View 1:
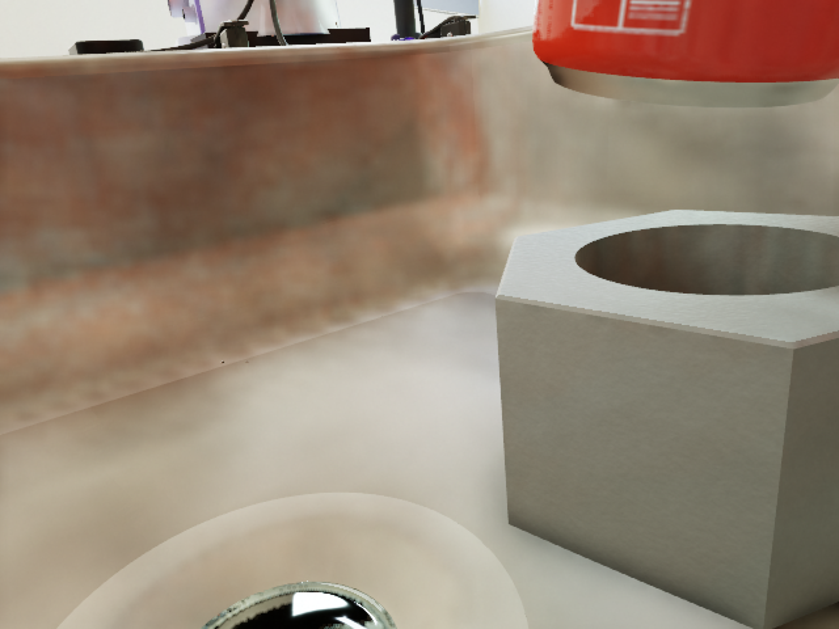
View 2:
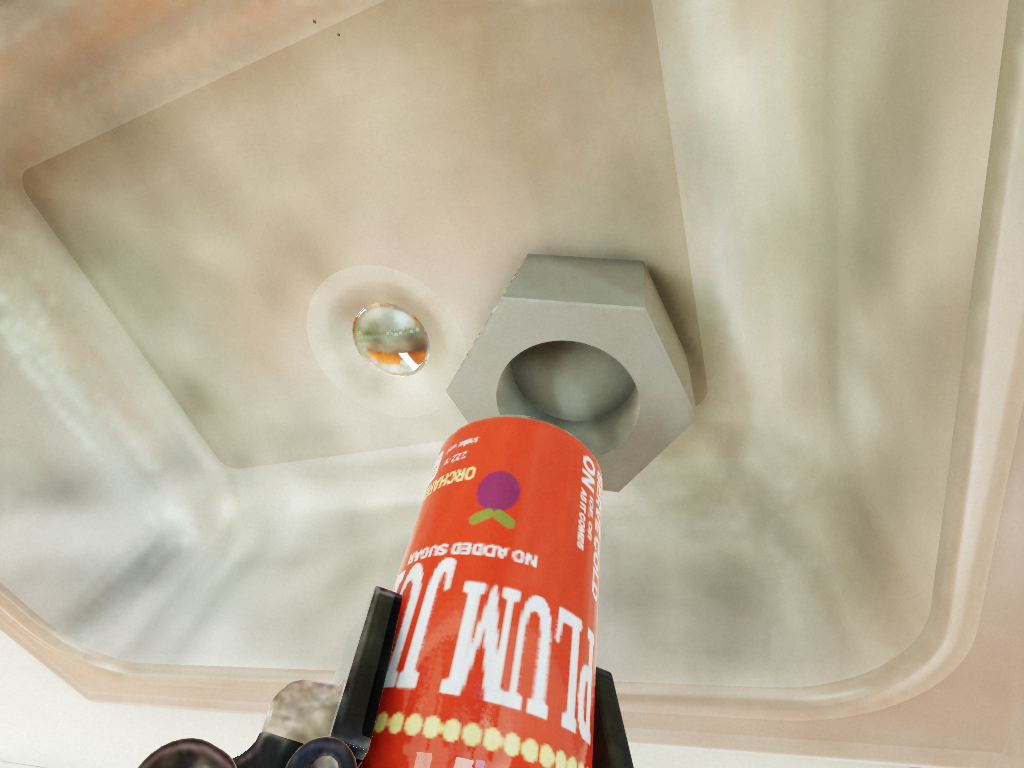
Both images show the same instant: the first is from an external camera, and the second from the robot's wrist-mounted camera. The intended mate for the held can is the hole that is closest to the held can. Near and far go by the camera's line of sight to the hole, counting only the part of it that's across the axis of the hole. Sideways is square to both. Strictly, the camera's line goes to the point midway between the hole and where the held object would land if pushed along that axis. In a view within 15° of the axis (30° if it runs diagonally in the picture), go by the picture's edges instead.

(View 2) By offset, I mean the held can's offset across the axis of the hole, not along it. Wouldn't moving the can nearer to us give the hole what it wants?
Yes

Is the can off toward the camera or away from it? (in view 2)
away

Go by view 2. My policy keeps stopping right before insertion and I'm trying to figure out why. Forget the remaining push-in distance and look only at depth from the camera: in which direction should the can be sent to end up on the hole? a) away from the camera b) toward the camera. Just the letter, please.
b

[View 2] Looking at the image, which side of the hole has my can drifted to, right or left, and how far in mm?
Left, 11.2 mm

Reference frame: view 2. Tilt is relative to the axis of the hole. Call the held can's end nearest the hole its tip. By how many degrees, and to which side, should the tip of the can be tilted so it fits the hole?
4° to the right

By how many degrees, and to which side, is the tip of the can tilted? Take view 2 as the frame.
4° to the left

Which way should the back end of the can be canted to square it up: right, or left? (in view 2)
It should be canted left.

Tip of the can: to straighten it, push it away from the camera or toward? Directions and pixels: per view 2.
Away
